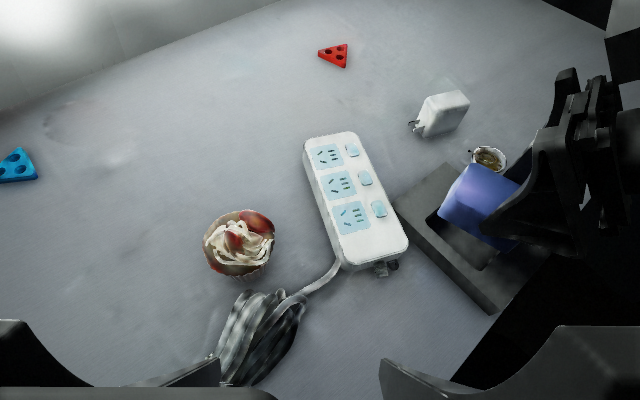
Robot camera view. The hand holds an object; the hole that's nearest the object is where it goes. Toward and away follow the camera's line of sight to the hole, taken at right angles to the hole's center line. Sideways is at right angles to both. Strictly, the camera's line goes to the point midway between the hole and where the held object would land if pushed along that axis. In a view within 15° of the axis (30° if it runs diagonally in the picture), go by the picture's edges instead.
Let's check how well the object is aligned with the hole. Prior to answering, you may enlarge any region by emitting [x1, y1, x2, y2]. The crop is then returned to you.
[390, 120, 570, 300]
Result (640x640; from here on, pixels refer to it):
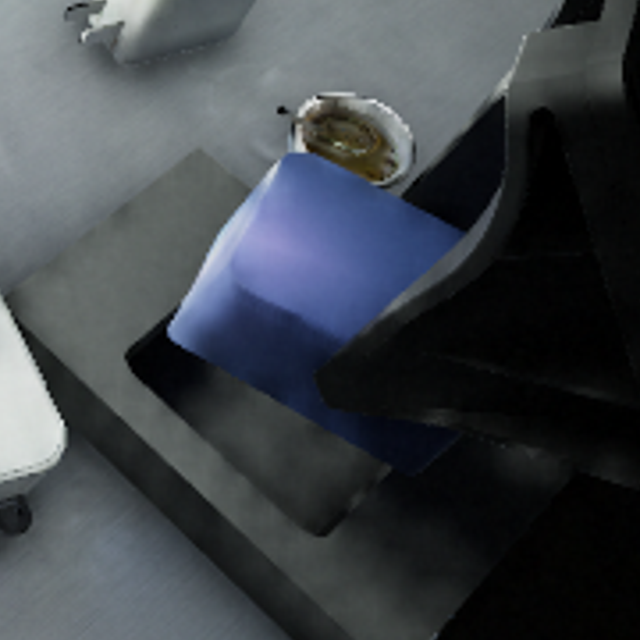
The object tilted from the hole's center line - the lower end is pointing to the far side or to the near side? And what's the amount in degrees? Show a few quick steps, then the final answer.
If it were straight, the object would be seen about 40° from end-on
It's seen about 45° from end-on
Its top leans 45 - 40 = 5° to the far side, so its lower end points to the near side
Answer: 5 degrees to the near side
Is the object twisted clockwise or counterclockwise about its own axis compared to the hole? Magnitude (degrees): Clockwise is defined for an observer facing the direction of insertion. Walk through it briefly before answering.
Across its lower end, its midline runs from (196, 274) to (439, 409)
Matched to the hole, that would run from (212, 255) to (425, 432)
So it's rolled about 16° counterclockwise
Answer: 16 degrees counterclockwise
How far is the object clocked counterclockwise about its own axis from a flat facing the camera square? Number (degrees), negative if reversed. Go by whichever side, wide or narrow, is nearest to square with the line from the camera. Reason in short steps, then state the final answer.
Across its lower end, its midline runs from (196, 274) to (439, 409)
Square to the camera, that would run from (209, 257) to (428, 429)
So it's rolled about 14° counterclockwise
Answer: 14
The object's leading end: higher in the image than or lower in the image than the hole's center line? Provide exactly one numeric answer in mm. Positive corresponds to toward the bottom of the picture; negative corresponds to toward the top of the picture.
-2.1
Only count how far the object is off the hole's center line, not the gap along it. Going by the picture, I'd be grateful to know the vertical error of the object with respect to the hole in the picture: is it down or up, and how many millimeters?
Up, 2.1 mm
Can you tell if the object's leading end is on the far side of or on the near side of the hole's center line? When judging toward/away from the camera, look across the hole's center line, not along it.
Far side
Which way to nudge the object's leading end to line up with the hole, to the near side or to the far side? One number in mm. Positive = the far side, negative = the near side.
-5.2
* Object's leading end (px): (314, 340)
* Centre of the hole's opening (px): (274, 390)
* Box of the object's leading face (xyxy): [161, 216, 462, 483]
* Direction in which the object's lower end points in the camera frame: [-0.11, 0.57, 0.81]
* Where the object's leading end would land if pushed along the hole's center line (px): (278, 376)
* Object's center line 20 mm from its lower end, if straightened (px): (349, 305)
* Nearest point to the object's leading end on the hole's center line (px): (310, 355)
